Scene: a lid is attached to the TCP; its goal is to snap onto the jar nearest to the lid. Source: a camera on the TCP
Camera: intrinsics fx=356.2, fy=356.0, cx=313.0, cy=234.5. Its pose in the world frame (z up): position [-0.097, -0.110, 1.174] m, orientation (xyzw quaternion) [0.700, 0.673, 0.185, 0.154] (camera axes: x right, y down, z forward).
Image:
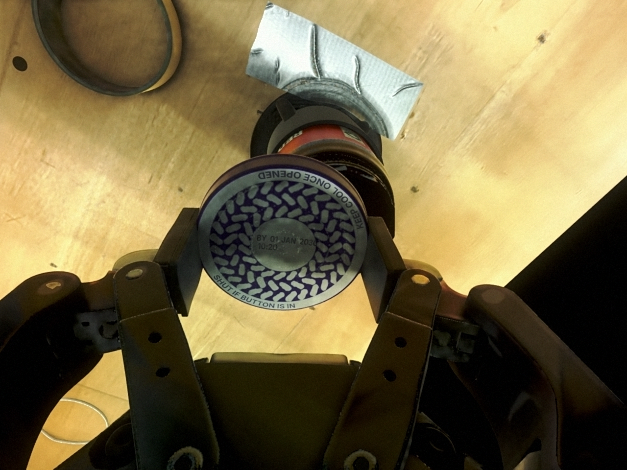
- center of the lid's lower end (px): (284, 234)
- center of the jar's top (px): (335, 229)
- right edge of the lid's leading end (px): (367, 225)
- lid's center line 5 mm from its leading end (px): (283, 241)
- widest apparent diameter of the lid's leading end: 170 px
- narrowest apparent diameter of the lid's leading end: 144 px
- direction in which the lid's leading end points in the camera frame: [-0.05, -0.53, 0.84]
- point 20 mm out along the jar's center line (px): (340, 250)
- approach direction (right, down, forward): [-0.05, -0.46, 0.88]
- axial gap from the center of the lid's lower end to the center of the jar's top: 27.4 mm
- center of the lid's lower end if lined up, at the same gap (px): (342, 259)
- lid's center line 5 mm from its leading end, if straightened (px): (283, 240)
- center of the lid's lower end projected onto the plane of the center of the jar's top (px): (285, 206)

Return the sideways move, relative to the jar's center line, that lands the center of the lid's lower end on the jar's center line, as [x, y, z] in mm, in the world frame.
[13.0, 23.0, 0.0]

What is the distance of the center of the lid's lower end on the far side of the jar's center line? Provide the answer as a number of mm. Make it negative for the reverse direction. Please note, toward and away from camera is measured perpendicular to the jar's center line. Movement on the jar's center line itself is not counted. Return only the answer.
-14.5

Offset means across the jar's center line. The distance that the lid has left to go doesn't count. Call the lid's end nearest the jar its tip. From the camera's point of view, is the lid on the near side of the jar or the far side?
The near side.

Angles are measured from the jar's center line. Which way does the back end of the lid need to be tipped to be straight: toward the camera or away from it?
The back end needs to be tipped toward the camera.

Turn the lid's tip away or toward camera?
away

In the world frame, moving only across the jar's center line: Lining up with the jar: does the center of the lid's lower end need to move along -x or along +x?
+x

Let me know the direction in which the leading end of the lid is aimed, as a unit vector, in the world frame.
[-0.08, 0.01, -1.00]

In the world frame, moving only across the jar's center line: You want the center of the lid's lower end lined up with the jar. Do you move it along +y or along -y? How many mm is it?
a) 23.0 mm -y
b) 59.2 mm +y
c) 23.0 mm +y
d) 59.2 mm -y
c
